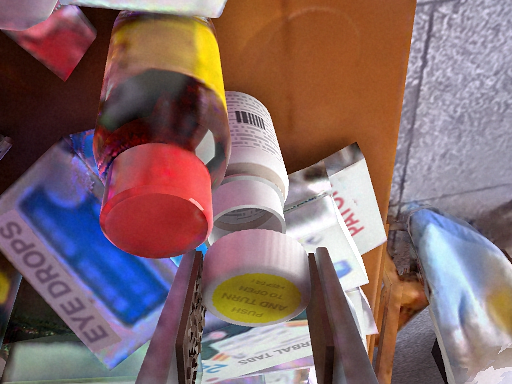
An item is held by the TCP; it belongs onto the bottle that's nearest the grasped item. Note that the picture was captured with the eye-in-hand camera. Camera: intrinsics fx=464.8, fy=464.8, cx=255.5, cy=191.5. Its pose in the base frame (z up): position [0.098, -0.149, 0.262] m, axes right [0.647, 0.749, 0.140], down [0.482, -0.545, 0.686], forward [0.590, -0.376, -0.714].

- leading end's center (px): x=256, y=263
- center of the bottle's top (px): x=245, y=234
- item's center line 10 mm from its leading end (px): x=256, y=287
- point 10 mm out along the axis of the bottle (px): x=248, y=255
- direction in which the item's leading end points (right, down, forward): [-0.01, -0.69, 0.72]
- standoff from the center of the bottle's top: 12 mm
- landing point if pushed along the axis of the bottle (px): x=251, y=237
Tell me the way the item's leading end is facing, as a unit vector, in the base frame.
[0.08, 0.10, -0.99]
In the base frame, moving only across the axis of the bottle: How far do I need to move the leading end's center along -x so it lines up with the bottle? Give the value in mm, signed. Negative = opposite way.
3
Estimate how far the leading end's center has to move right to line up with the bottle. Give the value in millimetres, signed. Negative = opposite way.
-2
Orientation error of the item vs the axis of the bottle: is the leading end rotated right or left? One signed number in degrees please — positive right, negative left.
7
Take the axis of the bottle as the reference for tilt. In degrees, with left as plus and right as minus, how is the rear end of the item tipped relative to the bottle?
+7°
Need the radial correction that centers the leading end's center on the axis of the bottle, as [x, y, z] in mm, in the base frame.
[-3.3, -0.1, 0.0]
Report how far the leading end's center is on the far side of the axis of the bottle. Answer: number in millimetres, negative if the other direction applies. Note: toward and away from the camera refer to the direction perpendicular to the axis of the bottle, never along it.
3
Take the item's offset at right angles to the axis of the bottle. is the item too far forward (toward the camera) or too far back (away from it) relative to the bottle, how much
too far back, 3 mm
